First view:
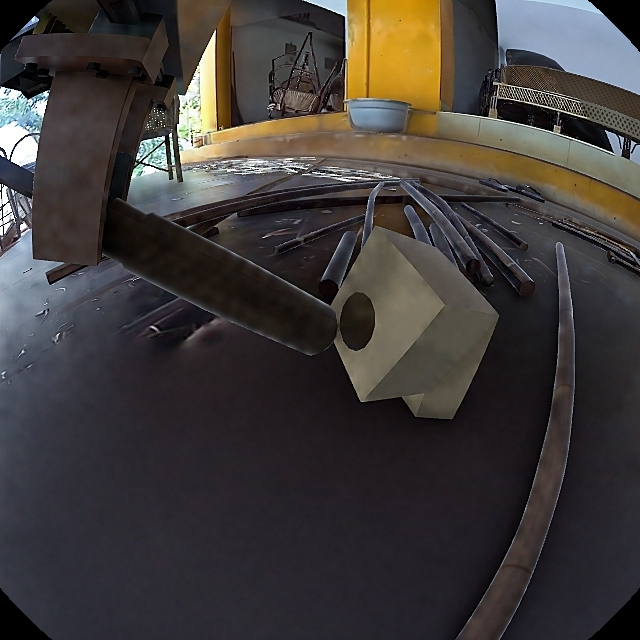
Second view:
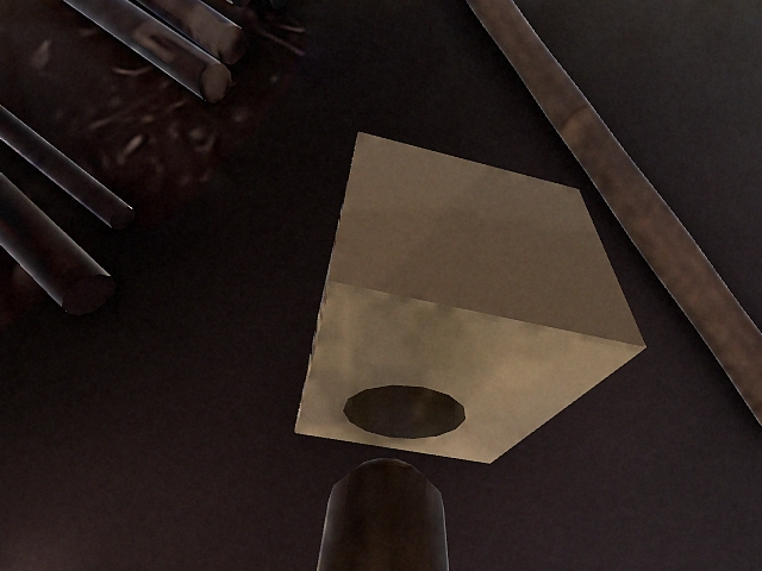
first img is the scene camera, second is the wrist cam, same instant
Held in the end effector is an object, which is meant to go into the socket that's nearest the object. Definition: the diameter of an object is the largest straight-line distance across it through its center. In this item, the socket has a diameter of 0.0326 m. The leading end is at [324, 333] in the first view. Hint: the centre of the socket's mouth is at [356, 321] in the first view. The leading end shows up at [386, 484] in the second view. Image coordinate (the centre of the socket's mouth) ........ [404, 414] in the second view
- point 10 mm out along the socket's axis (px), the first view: [341, 320]
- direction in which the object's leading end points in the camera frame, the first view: [0.70, 0.36, 0.62]
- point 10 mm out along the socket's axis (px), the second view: [402, 452]
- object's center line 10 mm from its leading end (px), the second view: [385, 520]
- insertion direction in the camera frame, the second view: [0.06, -0.74, 0.66]
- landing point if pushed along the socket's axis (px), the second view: [389, 430]
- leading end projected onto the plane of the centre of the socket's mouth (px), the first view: [346, 334]

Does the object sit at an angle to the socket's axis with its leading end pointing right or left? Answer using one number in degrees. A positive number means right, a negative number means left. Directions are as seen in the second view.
-0.7

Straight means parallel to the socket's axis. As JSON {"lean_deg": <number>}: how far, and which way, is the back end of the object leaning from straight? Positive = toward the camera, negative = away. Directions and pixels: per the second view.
{"lean_deg": 21.0}

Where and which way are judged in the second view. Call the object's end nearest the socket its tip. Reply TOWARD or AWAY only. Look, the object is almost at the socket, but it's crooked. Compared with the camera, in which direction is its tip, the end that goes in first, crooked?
AWAY

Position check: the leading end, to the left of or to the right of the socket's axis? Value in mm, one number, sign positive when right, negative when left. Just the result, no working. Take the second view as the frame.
-4

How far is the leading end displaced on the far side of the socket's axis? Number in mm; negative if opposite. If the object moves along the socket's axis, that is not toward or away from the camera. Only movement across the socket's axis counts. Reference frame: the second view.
11

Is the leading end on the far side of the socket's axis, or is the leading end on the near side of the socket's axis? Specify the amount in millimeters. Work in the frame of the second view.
far side, 11 mm
